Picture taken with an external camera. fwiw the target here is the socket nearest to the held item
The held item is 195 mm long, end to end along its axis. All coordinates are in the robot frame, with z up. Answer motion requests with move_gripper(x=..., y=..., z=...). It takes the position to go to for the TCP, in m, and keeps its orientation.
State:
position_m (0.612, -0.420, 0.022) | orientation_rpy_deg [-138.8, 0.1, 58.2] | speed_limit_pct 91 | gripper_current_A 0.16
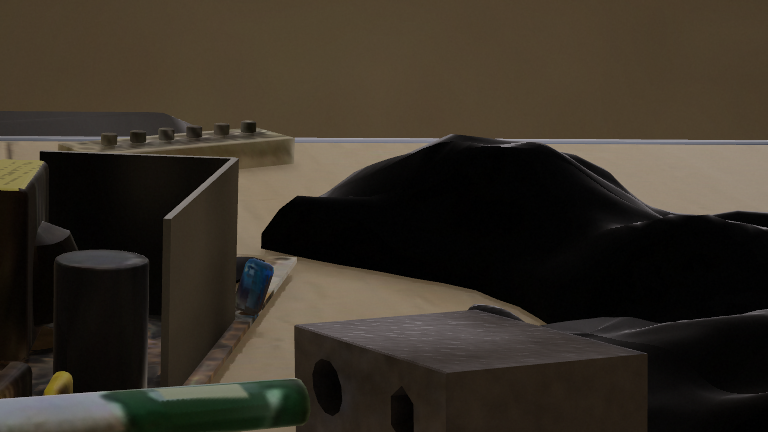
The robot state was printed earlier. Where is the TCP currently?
(0.612, -0.420, 0.022)

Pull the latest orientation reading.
[-138.8, 0.1, 58.2]
